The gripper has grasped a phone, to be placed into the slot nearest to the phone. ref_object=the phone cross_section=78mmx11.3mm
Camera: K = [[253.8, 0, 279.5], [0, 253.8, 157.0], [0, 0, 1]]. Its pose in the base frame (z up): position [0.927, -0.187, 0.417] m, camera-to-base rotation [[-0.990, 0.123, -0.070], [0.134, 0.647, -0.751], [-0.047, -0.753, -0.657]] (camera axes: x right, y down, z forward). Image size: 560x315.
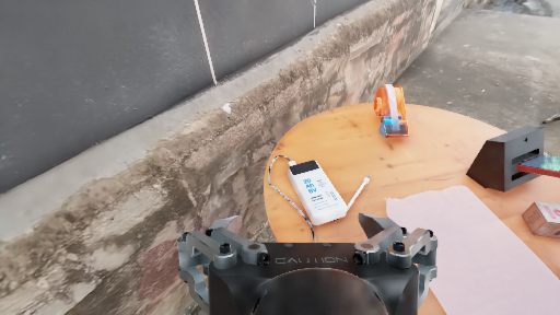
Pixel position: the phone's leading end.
(527, 162)

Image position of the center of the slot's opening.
(525, 156)

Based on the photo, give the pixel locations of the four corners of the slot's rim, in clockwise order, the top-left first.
(511, 159), (539, 147), (539, 153), (511, 165)

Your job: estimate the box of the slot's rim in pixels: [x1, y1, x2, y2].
[511, 147, 539, 165]

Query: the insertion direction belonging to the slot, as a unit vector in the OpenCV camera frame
[-0.31, -0.18, 0.93]

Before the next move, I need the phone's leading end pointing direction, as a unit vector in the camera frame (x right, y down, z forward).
[-0.31, -0.17, 0.93]

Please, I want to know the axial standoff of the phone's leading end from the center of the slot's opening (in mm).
2.9

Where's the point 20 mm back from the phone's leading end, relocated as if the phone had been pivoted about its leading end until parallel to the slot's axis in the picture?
(540, 164)

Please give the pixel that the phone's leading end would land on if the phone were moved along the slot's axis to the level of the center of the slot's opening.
(525, 161)

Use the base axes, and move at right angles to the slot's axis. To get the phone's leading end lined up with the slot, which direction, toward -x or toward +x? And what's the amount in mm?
Unclear from this view: somewhere between 5.0 mm -x and 8.0 mm +x. I'd look again from closer, or from another side.

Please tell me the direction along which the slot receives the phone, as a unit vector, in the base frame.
[0.22, -0.86, -0.46]

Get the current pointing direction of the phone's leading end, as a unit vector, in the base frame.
[0.22, -0.85, -0.47]

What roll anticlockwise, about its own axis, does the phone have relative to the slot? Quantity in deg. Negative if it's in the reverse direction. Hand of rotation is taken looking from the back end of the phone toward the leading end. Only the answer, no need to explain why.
-1

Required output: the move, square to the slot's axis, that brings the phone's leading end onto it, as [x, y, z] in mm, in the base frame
[1.3, -5.0, 9.9]

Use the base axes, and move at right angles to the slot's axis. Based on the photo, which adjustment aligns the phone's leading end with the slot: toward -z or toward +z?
+z

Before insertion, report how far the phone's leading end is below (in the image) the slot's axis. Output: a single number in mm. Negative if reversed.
10.3

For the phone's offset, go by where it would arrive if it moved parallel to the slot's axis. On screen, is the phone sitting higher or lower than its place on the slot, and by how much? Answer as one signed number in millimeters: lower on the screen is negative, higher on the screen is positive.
-10.3 mm

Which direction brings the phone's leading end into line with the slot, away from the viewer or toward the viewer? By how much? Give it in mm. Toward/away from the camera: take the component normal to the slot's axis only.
Hard to tell from this view: somewhere between 16.0 mm toward and 1.0 mm toward. I'd look again from closer, or from another side.
